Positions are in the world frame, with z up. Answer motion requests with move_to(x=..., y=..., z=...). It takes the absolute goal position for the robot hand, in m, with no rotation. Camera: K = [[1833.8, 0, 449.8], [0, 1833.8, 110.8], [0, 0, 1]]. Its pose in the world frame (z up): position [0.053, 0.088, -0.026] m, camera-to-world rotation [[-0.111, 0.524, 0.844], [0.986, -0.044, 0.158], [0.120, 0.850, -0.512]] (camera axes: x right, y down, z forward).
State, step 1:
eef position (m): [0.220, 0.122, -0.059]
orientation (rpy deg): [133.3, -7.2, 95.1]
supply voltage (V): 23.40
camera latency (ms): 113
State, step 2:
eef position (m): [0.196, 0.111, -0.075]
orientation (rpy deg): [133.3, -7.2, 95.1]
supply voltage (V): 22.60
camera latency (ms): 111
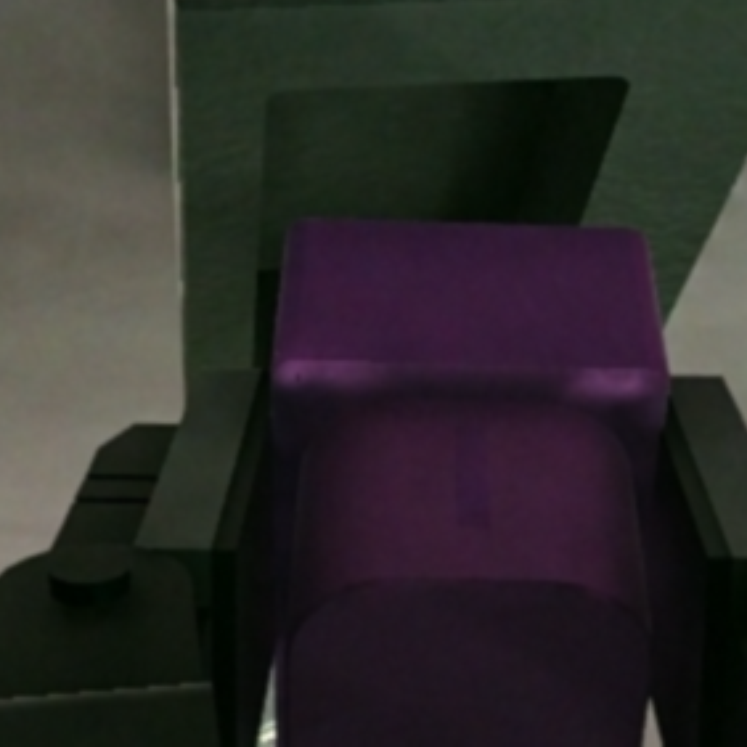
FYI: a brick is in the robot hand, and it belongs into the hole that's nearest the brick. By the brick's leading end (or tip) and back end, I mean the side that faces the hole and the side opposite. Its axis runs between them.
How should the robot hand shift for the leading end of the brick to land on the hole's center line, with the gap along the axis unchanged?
move_to(x=0.196, y=0.111, z=-0.075)

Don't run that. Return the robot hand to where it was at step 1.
move_to(x=0.220, y=0.122, z=-0.059)

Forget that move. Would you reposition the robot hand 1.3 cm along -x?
move_to(x=0.183, y=0.111, z=-0.075)
